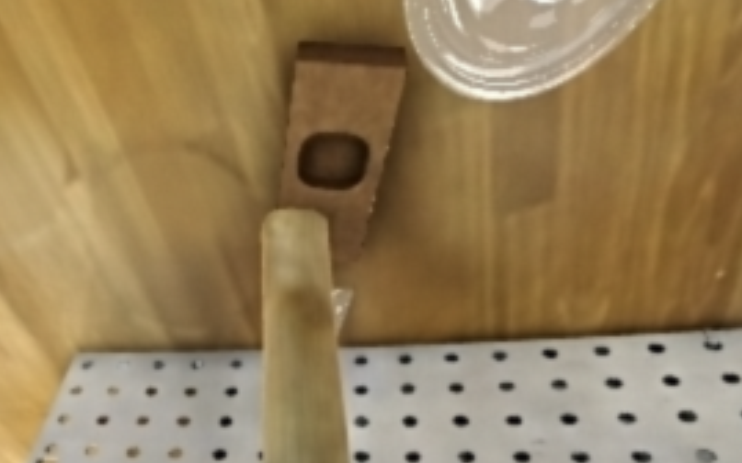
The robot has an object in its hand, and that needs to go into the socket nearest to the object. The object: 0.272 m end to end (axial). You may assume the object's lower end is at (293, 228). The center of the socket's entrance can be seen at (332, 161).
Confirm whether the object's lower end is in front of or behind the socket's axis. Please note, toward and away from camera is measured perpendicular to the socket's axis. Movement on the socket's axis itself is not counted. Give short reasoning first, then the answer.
Leading end at (293, 228), socket at (332, 161)
Gap along the axis ≈ 32.2 mm
Pushed straight in, it lands at (298, 193)
Its miss has a component of 31.9 px away from the viewer
Scale that way ≈ 2.42 px/mm
Offset = 31.9 / 2.42 = 13.2 mm
So: behind
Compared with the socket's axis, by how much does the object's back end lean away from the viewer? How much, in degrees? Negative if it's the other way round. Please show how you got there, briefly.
Leading end at (293, 228)
50 mm back along its center line: (297, 313)
If it were straight, that would be at (285, 295)
The difference has a component of 18.9 px away from the viewer
At about 2.37 px/mm, that's 18.9 / 2.37 = 8.0 mm
Its back end leans asin(8.0 / 50) = 9° that way, so its leading end points toward the viewer
So: 9
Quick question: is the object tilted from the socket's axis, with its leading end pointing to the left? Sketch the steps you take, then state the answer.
Leading end at (293, 228)
50 mm back along its center line: (297, 313)
If it were straight, that would be at (285, 295)
The difference has a component of 13.2 px to the right
At about 2.66 px/mm, that's 13.2 / 2.66 = 5.0 mm
Its back end leans asin(5.0 / 50) = 6° that way, so its leading end points to the left
So: yes
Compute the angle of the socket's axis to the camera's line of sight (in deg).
21
